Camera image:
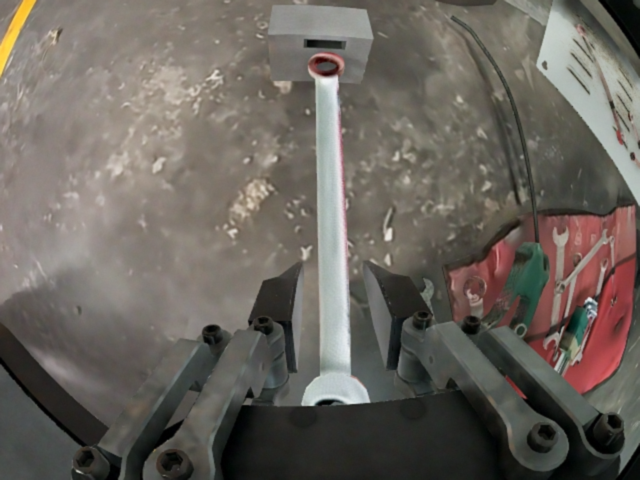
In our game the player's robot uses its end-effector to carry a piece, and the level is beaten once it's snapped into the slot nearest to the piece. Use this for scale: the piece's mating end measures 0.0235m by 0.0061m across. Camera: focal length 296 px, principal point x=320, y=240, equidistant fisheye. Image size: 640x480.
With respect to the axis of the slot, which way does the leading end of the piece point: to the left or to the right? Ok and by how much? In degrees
0°
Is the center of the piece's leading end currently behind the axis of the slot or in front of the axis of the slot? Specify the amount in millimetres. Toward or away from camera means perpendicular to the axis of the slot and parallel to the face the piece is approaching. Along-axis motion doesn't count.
behind, 6 mm
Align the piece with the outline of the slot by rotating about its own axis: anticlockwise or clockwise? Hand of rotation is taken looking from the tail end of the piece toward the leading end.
clockwise
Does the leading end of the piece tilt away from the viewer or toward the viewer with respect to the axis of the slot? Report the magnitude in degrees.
0°
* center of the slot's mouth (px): x=324, y=44
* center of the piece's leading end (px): x=325, y=55
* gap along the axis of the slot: 6 mm
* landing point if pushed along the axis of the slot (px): x=325, y=50
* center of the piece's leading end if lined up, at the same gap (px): x=325, y=49
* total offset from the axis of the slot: 6 mm
